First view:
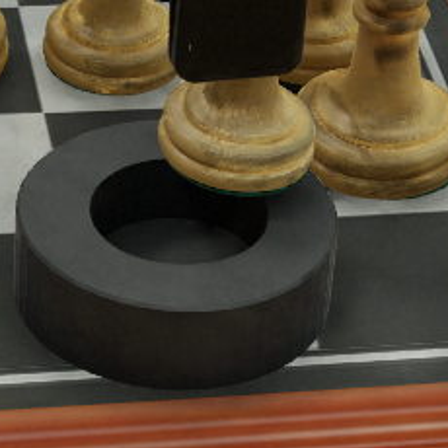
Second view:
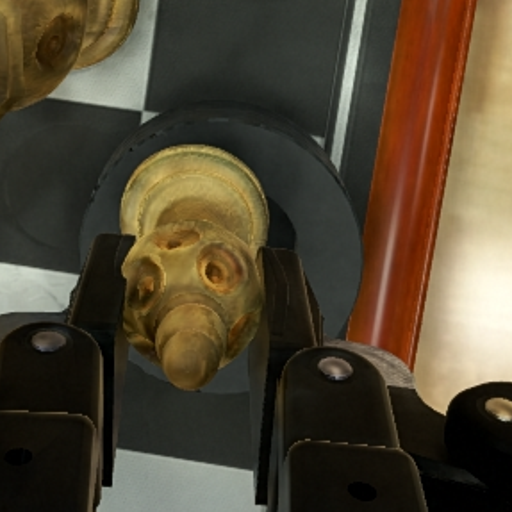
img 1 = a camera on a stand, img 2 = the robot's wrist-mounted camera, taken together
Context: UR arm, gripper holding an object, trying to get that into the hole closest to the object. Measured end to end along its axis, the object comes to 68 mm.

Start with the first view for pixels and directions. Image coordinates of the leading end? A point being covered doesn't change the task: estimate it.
(235, 149)
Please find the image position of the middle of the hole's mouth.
(178, 209)
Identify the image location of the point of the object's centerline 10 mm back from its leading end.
(241, 104)
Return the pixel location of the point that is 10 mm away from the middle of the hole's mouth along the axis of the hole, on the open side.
(181, 164)
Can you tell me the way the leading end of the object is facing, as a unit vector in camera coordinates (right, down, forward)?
[-0.15, 0.77, 0.62]
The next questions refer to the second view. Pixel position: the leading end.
(193, 214)
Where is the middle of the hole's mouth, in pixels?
(219, 259)
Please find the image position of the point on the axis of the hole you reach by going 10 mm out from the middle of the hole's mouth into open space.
(219, 278)
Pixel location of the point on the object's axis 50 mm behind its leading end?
(190, 314)
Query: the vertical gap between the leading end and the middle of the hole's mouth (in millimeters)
8.0 mm
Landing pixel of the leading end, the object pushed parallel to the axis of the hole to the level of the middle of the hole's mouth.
(194, 201)
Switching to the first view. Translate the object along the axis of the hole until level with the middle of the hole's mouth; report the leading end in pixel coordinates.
(231, 185)
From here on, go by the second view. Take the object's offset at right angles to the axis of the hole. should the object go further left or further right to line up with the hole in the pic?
further right
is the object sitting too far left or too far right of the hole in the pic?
too far left
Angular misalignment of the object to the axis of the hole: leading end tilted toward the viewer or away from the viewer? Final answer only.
Away
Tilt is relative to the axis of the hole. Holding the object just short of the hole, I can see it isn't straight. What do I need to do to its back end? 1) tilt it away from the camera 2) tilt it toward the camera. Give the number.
1
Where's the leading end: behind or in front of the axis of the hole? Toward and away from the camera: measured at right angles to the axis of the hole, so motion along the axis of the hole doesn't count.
In front
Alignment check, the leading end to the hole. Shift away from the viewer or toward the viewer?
Away
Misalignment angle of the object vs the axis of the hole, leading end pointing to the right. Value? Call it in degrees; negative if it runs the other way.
-1
